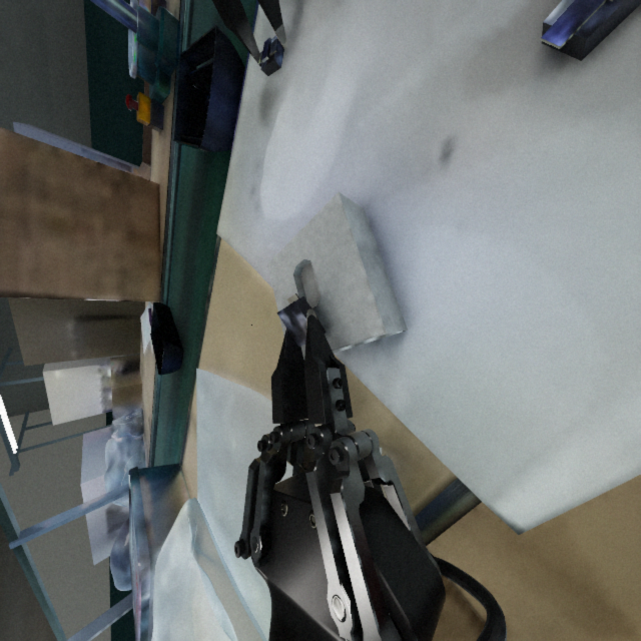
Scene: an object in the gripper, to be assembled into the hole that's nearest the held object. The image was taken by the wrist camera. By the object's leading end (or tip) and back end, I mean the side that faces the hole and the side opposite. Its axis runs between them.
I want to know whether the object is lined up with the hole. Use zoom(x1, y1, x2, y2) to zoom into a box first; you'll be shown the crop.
zoom(210, 210, 390, 390)
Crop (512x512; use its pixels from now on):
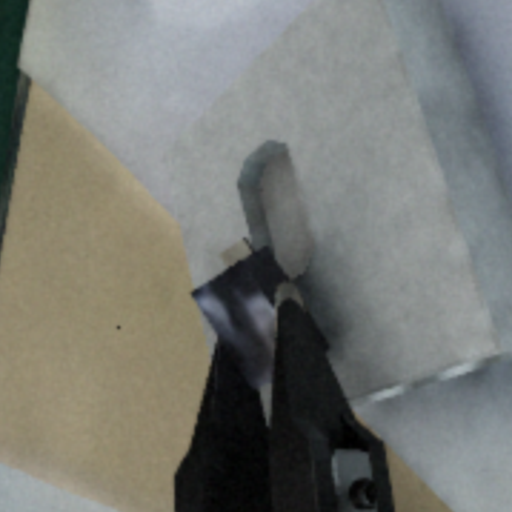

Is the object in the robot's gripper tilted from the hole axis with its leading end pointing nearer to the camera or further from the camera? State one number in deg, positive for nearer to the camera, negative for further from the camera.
-13

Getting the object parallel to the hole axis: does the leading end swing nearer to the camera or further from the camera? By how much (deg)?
Nearer, 13 degrees

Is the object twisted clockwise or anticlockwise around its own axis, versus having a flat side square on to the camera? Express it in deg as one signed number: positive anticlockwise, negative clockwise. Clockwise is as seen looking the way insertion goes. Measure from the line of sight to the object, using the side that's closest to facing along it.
-7

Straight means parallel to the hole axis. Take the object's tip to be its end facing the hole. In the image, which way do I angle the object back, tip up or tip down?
Tip down

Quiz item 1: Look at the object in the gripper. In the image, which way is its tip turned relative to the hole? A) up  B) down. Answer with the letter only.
A

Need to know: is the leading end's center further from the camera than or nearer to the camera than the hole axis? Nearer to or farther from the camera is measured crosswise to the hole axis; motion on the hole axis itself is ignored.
Nearer

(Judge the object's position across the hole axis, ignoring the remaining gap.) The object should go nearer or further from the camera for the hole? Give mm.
Further, 11 mm.
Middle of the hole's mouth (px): (273, 212)
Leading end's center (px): (279, 304)
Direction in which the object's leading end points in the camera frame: [0.50, -0.42, 0.76]
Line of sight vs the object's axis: 43 degrees
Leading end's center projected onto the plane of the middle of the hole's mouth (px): (299, 304)
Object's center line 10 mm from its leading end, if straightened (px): (245, 305)
